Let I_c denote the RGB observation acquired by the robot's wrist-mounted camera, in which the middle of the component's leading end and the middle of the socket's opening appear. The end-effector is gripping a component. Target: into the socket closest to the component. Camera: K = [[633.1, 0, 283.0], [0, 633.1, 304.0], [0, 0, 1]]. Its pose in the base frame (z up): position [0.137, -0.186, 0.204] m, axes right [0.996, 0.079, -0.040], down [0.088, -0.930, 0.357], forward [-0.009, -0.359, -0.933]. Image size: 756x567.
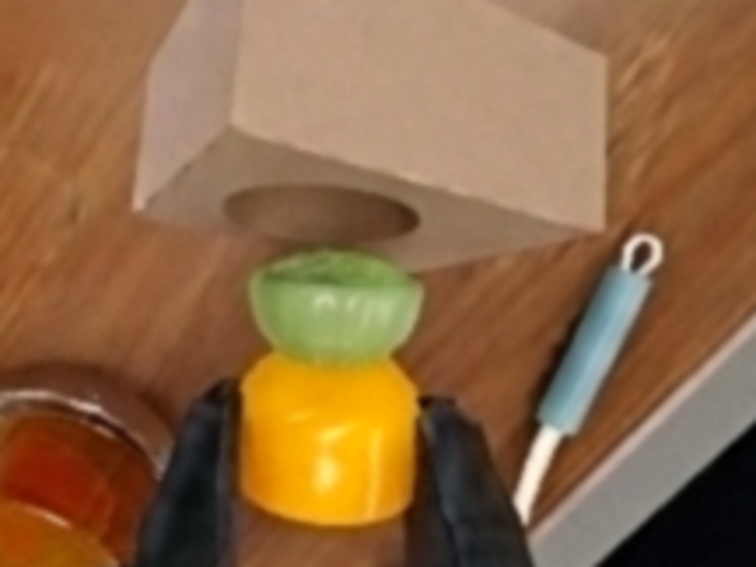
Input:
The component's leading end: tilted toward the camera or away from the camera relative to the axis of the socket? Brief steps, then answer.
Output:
If it were straight, the component would be seen about 77° from end-on
It's seen about 96° from end-on
Its tail end leans 96 - 77 = 19° away from the camera, so its leading end points toward the camera
So: toward

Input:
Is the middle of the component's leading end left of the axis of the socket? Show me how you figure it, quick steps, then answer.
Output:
Leading end at (341, 251), socket at (319, 218)
Gap along the axis ≈ 6.2 mm
Pushed straight in, it lands at (343, 219)
Its miss has a component of 24.5 px right
Scale that way ≈ 5.22 px/mm
Offset = 24.5 / 5.22 = 4.7 mm
So: no

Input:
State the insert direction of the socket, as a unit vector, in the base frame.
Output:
[0.00, 0.87, -0.49]

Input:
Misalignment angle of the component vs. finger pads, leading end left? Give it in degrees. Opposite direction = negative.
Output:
-1

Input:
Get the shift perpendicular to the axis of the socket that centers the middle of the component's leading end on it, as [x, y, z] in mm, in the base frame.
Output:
[-4.7, -0.2, -0.4]
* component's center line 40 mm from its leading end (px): (324, 447)
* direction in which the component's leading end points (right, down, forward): [0.07, -0.98, -0.20]
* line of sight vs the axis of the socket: 74°
